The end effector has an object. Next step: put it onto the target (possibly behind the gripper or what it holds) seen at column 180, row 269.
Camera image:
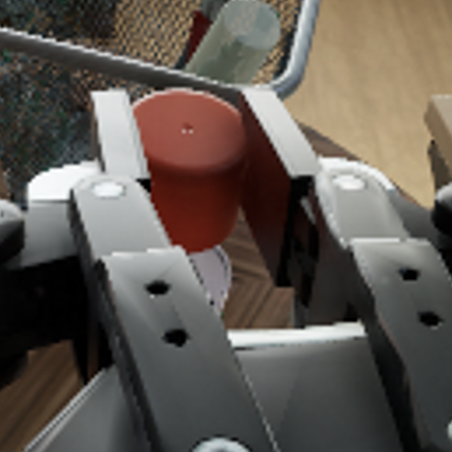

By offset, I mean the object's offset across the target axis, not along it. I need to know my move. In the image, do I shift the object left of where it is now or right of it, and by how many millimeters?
Right of it, 4 mm
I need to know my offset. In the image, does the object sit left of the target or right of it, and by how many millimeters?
Left of it, 4 mm
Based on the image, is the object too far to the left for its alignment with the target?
Yes
